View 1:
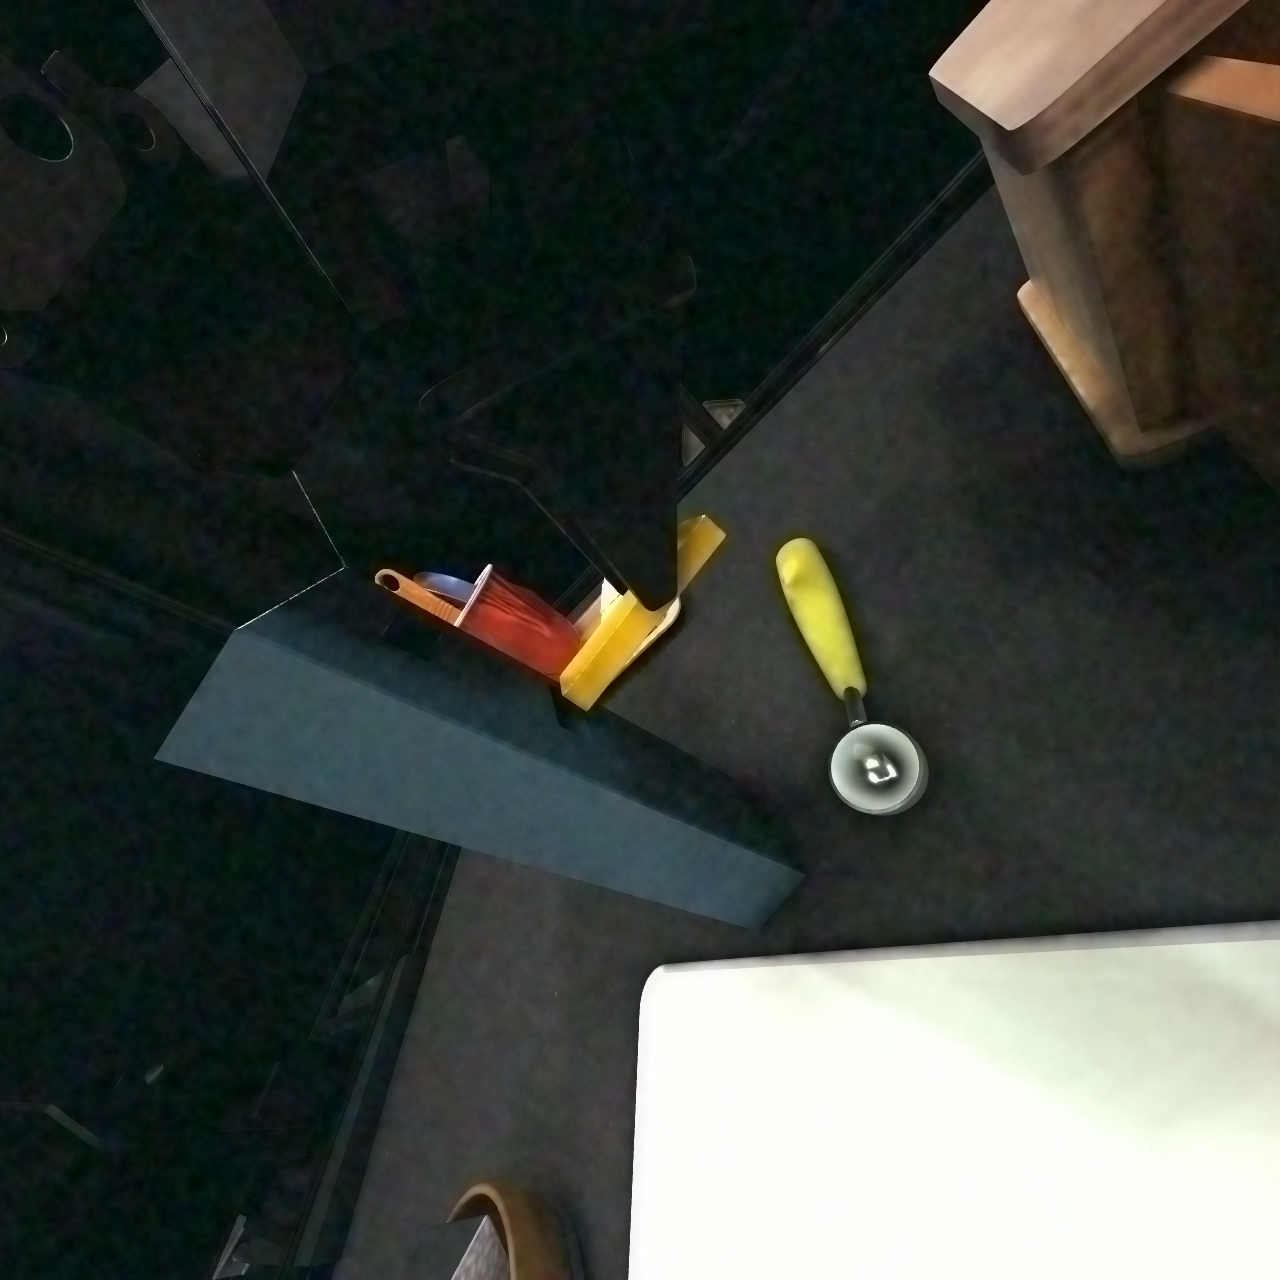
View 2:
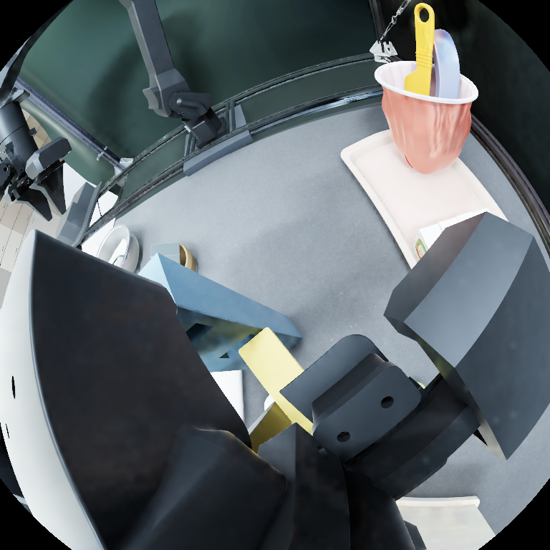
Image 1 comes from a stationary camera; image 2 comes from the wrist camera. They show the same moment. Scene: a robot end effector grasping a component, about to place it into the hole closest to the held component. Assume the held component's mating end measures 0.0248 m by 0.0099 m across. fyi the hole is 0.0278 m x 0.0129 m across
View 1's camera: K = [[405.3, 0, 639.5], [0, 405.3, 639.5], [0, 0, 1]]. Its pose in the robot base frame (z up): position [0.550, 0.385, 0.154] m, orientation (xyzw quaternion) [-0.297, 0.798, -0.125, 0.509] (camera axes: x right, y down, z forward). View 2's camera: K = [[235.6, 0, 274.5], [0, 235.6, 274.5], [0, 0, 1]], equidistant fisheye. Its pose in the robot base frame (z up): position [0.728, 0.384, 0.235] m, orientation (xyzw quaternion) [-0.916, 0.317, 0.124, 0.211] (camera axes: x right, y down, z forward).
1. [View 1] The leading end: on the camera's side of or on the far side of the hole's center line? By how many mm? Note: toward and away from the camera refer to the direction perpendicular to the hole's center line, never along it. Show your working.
View 1: leading end at x=571, y=694, hole at x=569, y=711
View 2: leading end at x=254, y=339, hole at x=239, y=346
Let g be the gap along the axis, d the offset away from view 1's camera, and s the offset to the right in view 1
s ≈ -3.0 mm
In view 1 it looks 5.0 mm out along the axis: 0.94 g + 0.34 d = 5.0
In view 2 it looks 10.8 mm across the axis (right is positive): 1.0 d = 10.8
Solving: g = 1.4 mm, d = 10.8 mm
So: 10.8 mm to the far side
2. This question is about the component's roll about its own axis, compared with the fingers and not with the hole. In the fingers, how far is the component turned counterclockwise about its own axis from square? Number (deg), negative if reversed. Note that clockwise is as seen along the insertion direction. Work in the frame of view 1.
-9
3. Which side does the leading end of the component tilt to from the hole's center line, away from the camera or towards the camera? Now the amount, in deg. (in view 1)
5° towards
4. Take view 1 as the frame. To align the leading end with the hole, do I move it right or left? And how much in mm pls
3.0 mm right
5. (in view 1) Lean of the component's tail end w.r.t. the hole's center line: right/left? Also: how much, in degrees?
1° right
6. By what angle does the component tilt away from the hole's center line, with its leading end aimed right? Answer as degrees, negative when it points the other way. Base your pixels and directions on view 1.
-1
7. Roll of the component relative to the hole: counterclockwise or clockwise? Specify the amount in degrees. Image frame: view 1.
11° clockwise
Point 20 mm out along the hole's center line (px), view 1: x=605, y=663
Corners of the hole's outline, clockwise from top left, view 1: x=548, y=683, x=578, y=699, x=594, y=742, x=559, y=725
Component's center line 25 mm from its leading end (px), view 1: x=615, y=638
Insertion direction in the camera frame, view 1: [-0.60, 0.79, 0.10]
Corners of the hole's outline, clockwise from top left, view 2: x=218, y=358, x=250, y=333, x=259, y=335, x=229, y=358
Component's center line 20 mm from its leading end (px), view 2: x=273, y=363
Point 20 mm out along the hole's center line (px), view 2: x=254, y=372
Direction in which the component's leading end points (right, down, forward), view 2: [-0.60, -0.68, 0.42]
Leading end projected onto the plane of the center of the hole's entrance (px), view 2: x=253, y=337
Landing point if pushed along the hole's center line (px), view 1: x=568, y=697
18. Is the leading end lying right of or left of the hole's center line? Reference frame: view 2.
Right
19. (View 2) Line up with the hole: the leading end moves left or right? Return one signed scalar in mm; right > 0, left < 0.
-10.9
